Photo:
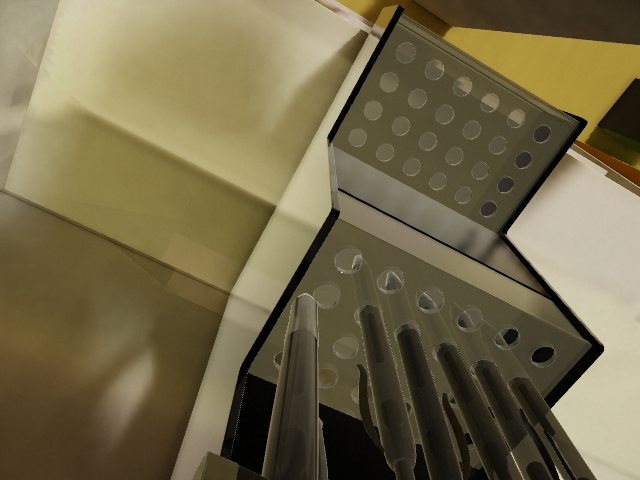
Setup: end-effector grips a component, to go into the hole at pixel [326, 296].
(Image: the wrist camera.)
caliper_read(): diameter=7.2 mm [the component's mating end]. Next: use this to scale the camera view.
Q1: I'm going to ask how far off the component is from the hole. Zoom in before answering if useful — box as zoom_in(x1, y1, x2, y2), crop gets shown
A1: zoom_in(250, 260, 350, 360)
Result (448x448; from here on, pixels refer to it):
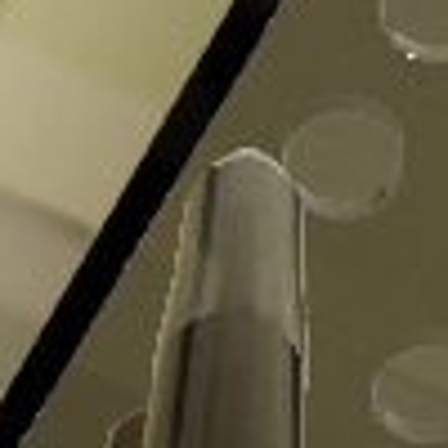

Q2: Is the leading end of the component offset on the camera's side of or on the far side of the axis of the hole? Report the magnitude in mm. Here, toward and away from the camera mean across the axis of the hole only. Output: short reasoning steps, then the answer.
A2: Leading end at (248, 164), hole at (343, 165)
Gap along the axis ≈ 4.0 mm
Pushed straight in, it lands at (250, 142)
Its miss has a component of 20.0 px towards the camera
Scale that way ≈ 9.06 px/mm
Offset = 20.0 / 9.06 = 2.2 mm
Answer: Camera's side, 2.2 mm

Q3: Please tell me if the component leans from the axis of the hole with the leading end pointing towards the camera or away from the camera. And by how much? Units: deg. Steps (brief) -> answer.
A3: If it were straight, the component would be seen about 31° from end-on
It's seen about 16° from end-on
Its tail end leans 31 - 16 = 15° towards the camera, so its leading end points away from the camera
Answer: Away, 15°

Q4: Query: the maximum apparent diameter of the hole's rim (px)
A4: 114 px

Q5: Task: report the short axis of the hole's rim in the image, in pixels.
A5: 98 px

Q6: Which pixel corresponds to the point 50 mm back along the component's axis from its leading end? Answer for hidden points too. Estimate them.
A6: (231, 358)

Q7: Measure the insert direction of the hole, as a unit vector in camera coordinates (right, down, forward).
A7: [0.01, -0.41, 0.91]

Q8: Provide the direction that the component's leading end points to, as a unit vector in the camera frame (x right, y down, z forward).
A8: [0.00, -0.17, 0.99]
